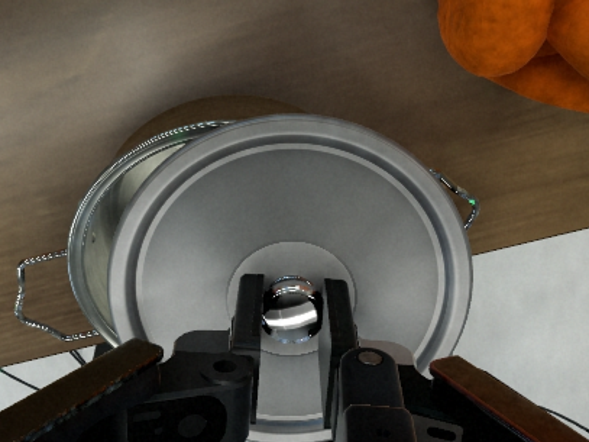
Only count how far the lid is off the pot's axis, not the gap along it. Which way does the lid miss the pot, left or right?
right
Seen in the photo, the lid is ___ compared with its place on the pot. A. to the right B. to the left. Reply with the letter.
A
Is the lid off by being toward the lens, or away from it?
Toward the lens, 9.1 mm.
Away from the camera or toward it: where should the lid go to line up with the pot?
Away from it
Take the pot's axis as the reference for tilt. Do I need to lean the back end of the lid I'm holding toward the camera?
No.
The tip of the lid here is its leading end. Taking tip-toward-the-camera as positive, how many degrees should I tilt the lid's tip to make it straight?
13 degrees
